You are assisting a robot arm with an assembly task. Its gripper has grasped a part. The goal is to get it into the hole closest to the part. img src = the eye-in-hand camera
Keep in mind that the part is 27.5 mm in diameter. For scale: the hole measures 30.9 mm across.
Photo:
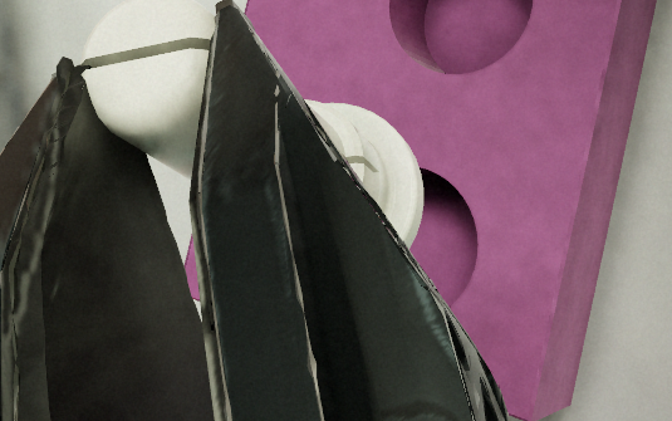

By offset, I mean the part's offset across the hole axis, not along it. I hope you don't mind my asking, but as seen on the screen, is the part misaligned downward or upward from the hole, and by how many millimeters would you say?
Upward, 6 mm
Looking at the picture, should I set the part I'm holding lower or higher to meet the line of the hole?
lower
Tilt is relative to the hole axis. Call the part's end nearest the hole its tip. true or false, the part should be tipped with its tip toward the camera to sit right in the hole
true
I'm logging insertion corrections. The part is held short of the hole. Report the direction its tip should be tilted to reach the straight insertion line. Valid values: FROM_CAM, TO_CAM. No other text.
TO_CAM
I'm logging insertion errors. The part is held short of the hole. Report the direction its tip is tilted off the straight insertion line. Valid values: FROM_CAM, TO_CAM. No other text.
FROM_CAM
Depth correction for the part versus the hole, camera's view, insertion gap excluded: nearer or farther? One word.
farther
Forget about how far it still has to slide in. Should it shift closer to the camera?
No
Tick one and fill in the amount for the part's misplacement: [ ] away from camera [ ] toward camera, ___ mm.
Toward camera, 15 mm
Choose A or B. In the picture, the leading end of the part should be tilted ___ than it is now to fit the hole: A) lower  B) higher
B
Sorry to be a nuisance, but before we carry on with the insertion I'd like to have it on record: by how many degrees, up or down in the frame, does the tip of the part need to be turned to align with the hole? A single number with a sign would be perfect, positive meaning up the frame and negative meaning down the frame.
+12°
